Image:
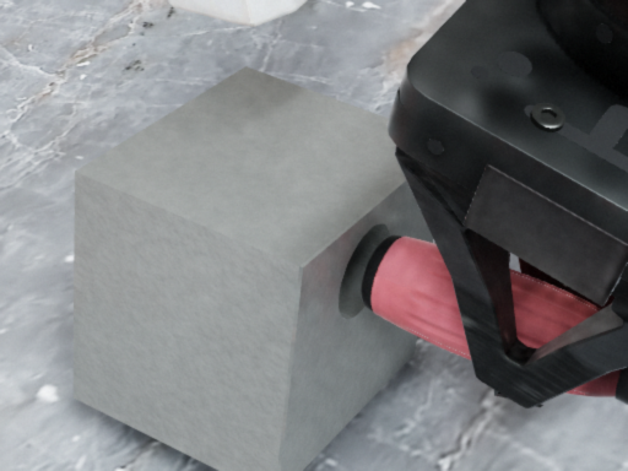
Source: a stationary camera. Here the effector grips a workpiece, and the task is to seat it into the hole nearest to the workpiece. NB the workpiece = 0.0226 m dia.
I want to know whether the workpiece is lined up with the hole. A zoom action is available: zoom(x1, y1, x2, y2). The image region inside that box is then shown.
zoom(268, 111, 628, 471)
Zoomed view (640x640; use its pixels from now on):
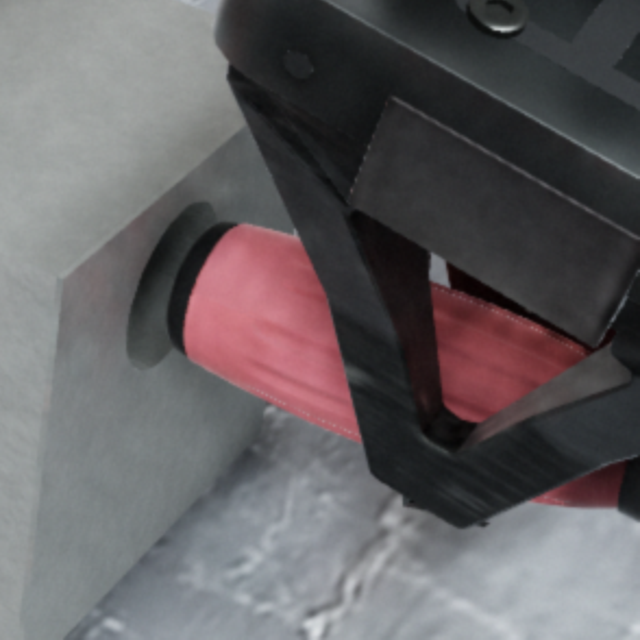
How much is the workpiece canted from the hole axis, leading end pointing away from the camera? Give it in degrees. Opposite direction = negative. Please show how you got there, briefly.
If it were straight, the workpiece would be seen about 70° from end-on
It's seen about 70° from end-on
Its tail end leans 70 - 70 = 0°
Answer: 0
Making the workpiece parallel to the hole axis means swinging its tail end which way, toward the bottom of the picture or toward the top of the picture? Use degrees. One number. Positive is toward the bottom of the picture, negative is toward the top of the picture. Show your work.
Leading end at (190, 280)
30 mm back along its center line: (395, 361)
If it were straight, that would be at (393, 365)
The difference has a component of 3.6 px toward the top of the picture
At about 7.83 px/mm, that's 3.6 / 7.83 = 0.5 mm
Its tail end leans asin(0.5 / 30) = 1° that way, so its leading end points toward the bottom of the picture
Answer: 1
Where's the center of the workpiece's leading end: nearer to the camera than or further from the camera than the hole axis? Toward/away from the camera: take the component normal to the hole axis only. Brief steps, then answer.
Leading end at (190, 280), hole at (172, 286)
Gap along the axis ≈ 2.5 mm
Pushed straight in, it lands at (173, 274)
Its miss has a component of 3.7 px nearer to the camera
Scale that way ≈ 2.65 px/mm
Offset = 3.7 / 2.65 = 1.4 mm
Answer: nearer
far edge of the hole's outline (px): (201, 297)
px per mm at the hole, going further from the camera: 2.6
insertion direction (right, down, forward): [-0.85, -0.35, 0.39]
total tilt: 1 deg
